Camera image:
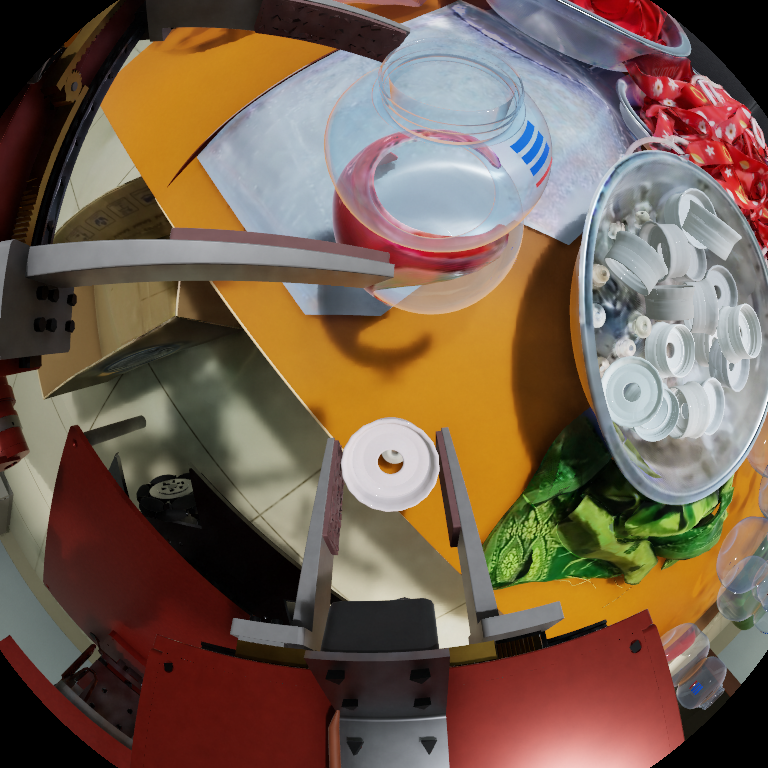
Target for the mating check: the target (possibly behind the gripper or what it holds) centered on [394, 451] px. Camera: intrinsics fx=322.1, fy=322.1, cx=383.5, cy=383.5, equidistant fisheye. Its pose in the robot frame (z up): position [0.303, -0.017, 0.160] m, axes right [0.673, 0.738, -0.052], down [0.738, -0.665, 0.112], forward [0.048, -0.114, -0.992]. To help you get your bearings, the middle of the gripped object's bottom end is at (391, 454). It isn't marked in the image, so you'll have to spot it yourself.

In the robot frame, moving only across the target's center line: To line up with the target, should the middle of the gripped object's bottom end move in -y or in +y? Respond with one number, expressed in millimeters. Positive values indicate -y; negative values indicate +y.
+3.9
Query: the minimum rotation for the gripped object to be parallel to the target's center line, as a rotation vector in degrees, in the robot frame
[2, 2, 0]
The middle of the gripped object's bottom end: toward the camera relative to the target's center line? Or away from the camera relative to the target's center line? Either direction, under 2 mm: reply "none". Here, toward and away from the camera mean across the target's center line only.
toward
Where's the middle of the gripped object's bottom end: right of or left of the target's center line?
left
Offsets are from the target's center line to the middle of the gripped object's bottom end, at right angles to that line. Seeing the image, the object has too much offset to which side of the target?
The left
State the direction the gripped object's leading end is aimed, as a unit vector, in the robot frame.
[0.04, -0.04, -1.00]
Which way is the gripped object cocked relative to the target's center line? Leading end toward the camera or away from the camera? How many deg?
away, 3.3°
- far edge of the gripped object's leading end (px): (388, 489)
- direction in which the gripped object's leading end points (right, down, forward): [0.05, -0.05, 1.00]
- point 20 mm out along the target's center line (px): (393, 462)
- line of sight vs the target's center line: 18.5°
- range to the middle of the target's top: 20.4 cm
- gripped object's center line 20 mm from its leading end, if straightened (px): (390, 467)
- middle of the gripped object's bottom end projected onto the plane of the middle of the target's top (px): (392, 440)
